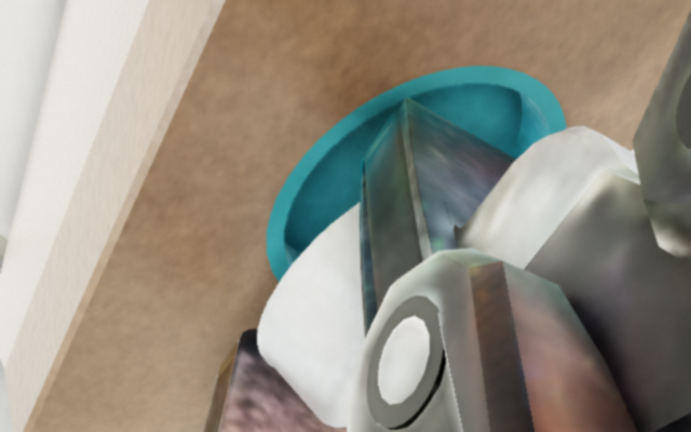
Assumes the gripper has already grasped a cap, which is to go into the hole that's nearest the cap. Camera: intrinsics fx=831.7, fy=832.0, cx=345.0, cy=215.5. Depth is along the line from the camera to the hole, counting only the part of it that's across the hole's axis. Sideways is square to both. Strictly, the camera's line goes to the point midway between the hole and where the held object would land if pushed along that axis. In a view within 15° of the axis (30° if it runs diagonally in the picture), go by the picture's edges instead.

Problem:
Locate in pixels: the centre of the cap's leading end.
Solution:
[361, 272]
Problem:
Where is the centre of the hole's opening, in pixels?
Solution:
[421, 203]
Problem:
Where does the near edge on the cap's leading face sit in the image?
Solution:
[332, 220]
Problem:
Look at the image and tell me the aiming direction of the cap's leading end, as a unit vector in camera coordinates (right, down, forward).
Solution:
[-0.61, -0.66, 0.44]
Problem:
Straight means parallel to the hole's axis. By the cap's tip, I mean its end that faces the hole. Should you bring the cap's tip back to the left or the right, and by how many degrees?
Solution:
The right, 13°
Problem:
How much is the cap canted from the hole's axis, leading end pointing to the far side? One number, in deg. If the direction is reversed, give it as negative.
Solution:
-11
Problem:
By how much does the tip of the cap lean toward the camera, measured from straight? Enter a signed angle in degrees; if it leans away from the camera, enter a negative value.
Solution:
11°
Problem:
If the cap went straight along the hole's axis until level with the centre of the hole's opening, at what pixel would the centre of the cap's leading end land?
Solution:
[346, 243]
